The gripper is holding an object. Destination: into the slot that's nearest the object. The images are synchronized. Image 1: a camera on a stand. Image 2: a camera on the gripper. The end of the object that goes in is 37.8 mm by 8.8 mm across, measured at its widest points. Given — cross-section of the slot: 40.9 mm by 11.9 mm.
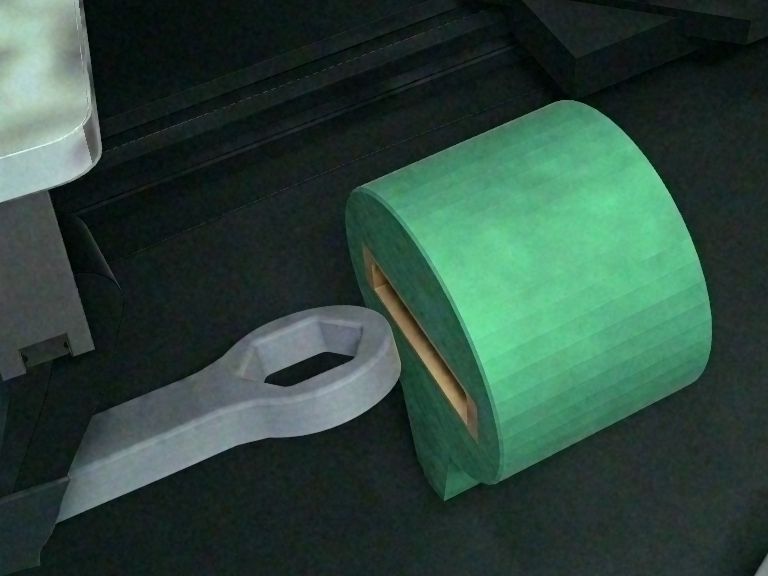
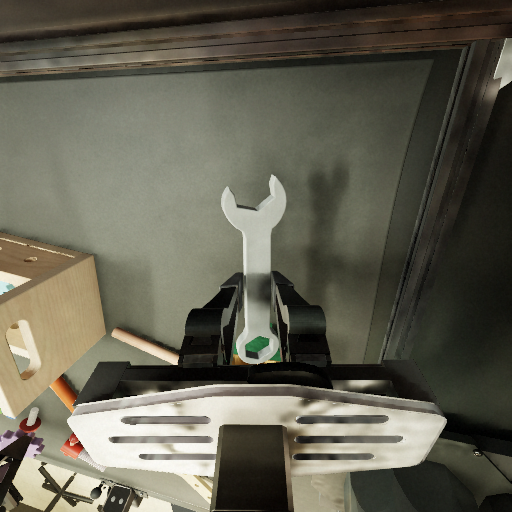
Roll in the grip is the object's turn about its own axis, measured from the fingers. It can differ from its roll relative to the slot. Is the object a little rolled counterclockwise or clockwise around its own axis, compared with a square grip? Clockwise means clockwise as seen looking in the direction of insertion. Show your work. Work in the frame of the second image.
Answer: Across its leading end, its midline runs from [250, 361] to [266, 358]
Square in the fingers, that would run from [250, 360] to [266, 360]
So it's rolled about 15° counterclockwise
Answer: counterclockwise

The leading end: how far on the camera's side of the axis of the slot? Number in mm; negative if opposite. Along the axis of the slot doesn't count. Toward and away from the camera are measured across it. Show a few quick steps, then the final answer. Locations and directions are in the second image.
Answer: The second image: leading end at [258, 360], slot at [253, 363]
The first image: leading end at [388, 332], slot at [417, 338]
Let g be the gap along the axis, d the offset away from the second image's camera, and s the offset to the right in the second image
s ≈ 4.7 mm
In the second image it looks 2.3 mm out along the axis: 0.69 g + 0.72 d - 0.01 s = 2.3
In the first image it looks 4.9 mm out along the axis: 0.97 g + 0.17 d + 0.19 s = 4.9
Solving: g = 4.3 mm, d = -0.8 mm
Answer: 0.8

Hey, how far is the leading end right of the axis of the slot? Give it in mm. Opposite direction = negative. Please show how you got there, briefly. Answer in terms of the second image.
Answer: Leading end at [258, 360], slot at [253, 363]
Gap along the axis ≈ 4.3 mm
Pushed straight in, it lands at [258, 363]
Its miss has a component of 5.1 px right
Scale that way ≈ 1.08 px/mm
Offset = 5.1 / 1.08 = 4.7 mm
Answer: 4.7

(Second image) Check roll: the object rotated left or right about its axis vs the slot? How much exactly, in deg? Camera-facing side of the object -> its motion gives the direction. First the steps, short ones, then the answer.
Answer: Across its leading end, its midline runs from [250, 361] to [266, 358]
Matched to the slot, that would run from [250, 358] to [266, 361]
So it's rolled about 28° right
Answer: right, 28 deg

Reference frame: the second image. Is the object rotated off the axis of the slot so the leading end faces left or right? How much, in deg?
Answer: left, 1 deg

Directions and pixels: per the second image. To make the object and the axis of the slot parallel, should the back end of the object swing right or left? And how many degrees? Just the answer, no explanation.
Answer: left, 1 deg

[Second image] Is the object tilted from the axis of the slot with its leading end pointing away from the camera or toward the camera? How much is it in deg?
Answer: away, 2 deg

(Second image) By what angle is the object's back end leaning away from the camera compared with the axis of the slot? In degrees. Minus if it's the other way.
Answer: -2
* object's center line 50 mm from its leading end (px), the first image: [165, 428]
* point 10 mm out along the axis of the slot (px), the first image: [375, 358]
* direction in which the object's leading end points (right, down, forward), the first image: [0.89, -0.38, 0.25]
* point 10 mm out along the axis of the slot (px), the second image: [253, 354]
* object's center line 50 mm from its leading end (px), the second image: [257, 316]
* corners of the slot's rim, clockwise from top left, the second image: [234, 354], [276, 361], [274, 371], [230, 364]
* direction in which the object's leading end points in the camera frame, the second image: [0.01, 0.90, 0.44]
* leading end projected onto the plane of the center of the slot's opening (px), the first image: [406, 323]
